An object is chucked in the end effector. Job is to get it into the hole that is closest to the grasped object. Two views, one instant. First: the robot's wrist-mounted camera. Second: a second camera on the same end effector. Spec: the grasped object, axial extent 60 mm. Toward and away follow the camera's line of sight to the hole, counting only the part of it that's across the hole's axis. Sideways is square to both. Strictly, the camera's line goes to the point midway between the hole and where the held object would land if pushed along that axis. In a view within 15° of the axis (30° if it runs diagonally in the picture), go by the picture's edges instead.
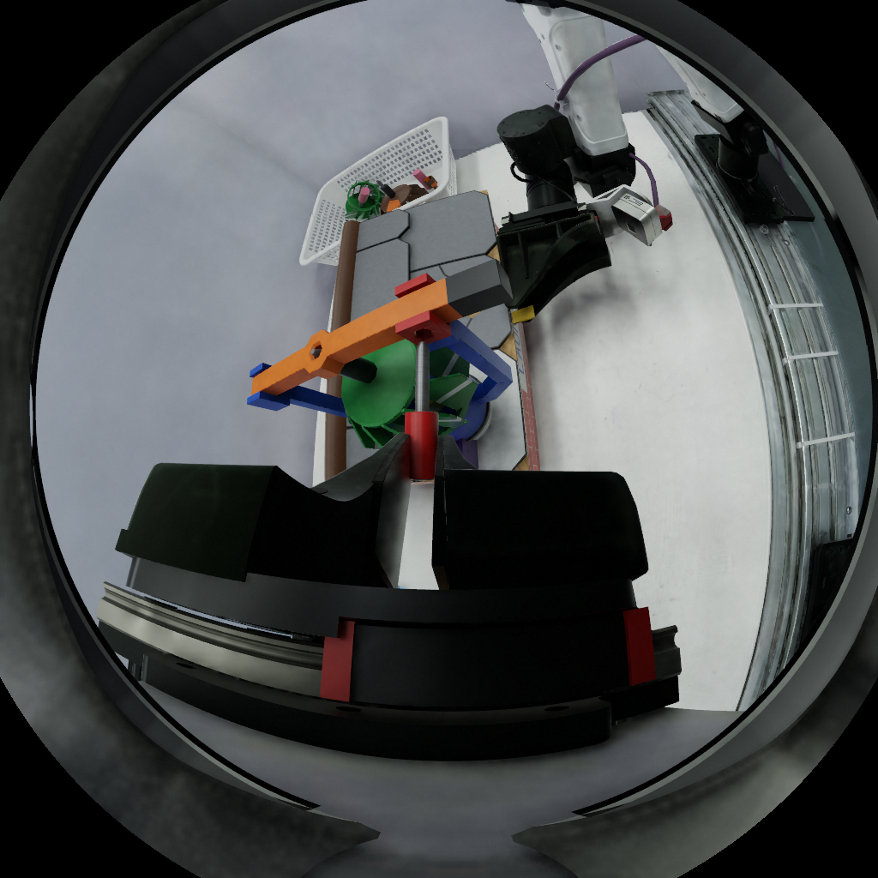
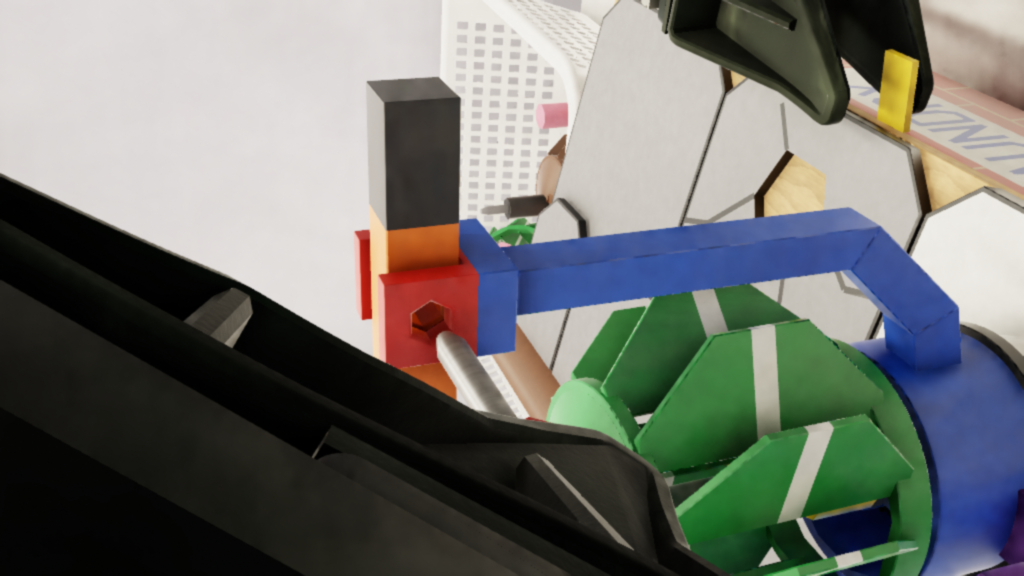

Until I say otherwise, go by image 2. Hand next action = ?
Swing the object's rear end 10° to the near side, pivoting on its leading end. Move the object 0.6 mm left and 2.2 mm to the near side. Then guide it straight in.
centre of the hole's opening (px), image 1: [423, 334]
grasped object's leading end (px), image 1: [422, 342]
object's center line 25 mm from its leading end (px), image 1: [422, 397]
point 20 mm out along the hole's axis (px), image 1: [426, 375]
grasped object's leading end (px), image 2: [444, 337]
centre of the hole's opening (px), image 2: [431, 323]
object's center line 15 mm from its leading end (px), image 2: [476, 387]
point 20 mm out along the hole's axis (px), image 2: [464, 377]
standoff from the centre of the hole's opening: 2.9 mm
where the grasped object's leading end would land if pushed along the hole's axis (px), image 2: [439, 329]
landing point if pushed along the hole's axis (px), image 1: [422, 336]
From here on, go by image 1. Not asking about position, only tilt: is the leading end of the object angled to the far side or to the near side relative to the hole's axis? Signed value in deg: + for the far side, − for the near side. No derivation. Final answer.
-10
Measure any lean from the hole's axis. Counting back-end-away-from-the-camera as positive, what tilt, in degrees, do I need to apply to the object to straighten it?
-10 degrees
